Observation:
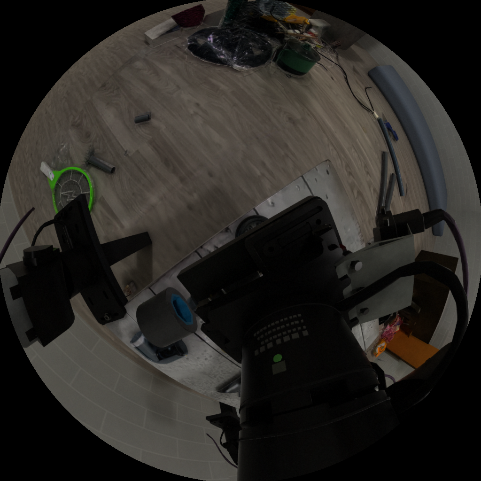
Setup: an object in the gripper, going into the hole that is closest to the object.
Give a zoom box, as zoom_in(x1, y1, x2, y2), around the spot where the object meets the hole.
zoom_in(140, 270, 240, 370)
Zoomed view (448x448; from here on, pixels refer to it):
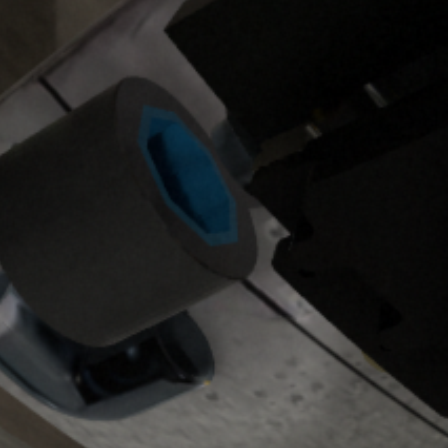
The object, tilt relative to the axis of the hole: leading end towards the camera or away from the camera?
towards
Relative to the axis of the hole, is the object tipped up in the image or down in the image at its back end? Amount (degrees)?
up, 4.6°
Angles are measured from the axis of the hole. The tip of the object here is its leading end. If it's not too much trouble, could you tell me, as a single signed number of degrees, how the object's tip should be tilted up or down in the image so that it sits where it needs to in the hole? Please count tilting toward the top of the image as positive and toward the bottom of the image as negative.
+4.6°
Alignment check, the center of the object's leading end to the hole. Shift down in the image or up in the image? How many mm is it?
up, 3 mm
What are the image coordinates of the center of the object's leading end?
(239, 163)
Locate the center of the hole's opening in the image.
(190, 175)
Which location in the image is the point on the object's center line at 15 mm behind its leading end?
(288, 128)
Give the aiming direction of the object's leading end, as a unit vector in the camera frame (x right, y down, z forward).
[-0.79, 0.58, -0.17]
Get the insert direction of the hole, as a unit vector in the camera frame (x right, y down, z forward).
[-0.84, 0.53, -0.12]
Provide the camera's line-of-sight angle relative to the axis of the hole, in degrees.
67.7°
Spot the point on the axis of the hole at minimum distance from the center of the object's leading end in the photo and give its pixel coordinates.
(231, 151)
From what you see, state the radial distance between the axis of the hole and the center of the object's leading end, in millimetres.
3 mm
